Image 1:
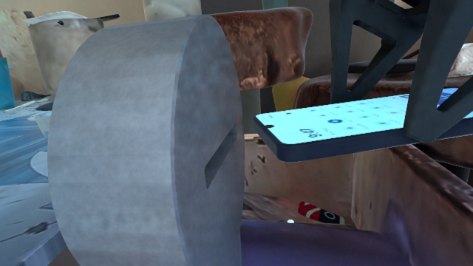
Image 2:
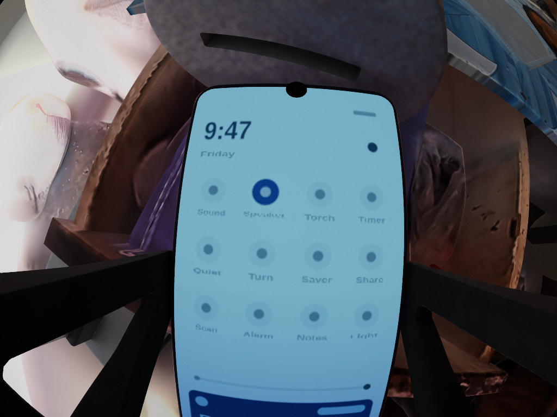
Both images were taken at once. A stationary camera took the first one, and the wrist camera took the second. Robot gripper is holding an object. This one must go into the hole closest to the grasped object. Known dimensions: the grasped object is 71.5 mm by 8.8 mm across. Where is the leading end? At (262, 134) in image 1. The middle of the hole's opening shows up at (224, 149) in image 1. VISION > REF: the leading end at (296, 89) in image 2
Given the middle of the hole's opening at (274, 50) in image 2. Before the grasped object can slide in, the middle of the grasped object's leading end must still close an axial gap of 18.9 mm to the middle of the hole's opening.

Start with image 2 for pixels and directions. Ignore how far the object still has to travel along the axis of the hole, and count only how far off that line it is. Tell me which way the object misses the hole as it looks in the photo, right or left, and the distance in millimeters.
Right, 14.3 millimeters
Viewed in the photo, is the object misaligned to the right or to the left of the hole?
Right
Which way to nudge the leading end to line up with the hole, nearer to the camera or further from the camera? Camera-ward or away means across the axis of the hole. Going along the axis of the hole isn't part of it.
Further
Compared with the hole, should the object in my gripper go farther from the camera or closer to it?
It should go farther from the camera.
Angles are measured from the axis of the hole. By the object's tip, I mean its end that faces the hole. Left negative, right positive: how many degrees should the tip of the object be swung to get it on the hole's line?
17°
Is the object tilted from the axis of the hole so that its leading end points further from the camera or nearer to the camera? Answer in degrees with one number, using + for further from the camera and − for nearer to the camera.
7
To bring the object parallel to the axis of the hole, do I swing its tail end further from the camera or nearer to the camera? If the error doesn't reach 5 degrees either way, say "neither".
Further
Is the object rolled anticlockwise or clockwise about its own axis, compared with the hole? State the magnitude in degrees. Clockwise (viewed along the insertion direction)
0 degrees
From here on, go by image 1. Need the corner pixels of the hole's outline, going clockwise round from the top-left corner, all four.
(235, 122), (237, 137), (206, 190), (203, 168)
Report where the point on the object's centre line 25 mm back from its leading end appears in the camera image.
(304, 128)
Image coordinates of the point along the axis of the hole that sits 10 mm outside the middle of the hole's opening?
(243, 148)
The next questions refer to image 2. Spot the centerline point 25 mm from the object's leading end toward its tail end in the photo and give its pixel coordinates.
(294, 151)
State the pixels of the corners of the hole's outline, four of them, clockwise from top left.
(199, 32), (363, 67), (357, 82), (204, 46)
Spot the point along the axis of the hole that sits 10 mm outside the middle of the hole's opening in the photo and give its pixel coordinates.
(265, 66)
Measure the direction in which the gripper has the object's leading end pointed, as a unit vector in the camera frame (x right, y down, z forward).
[0.05, -0.99, 0.16]
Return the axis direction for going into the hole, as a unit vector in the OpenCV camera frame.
[0.36, -0.93, 0.12]
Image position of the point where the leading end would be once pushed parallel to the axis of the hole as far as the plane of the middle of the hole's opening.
(311, 55)
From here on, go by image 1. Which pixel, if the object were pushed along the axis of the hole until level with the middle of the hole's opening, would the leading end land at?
(229, 135)
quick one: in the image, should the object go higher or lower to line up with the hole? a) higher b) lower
b
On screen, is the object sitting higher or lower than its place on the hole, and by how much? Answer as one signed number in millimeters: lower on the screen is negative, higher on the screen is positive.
+7.2 mm
